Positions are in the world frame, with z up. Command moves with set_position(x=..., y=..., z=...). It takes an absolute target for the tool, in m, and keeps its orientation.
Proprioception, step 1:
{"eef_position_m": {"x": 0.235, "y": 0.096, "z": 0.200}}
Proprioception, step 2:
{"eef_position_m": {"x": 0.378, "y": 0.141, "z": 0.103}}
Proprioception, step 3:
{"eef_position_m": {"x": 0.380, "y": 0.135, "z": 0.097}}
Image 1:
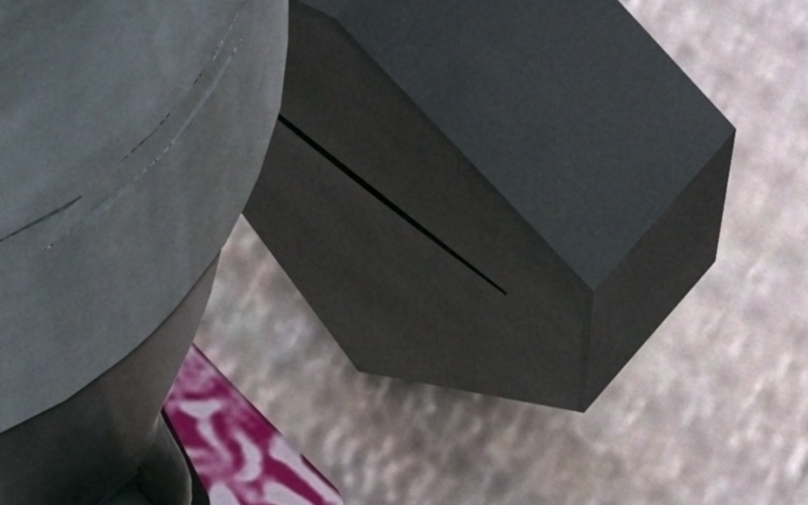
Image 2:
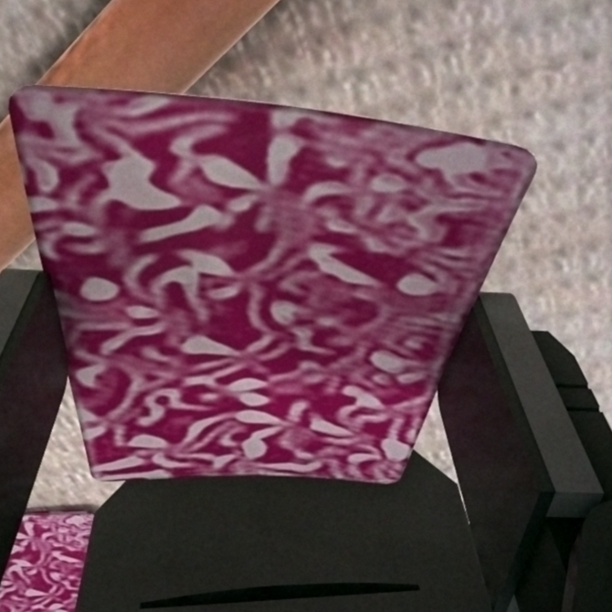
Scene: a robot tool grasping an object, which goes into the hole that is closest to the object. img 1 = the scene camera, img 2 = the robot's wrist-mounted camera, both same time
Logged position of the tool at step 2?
{"x": 0.378, "y": 0.141, "z": 0.103}

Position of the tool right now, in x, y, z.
{"x": 0.380, "y": 0.135, "z": 0.097}
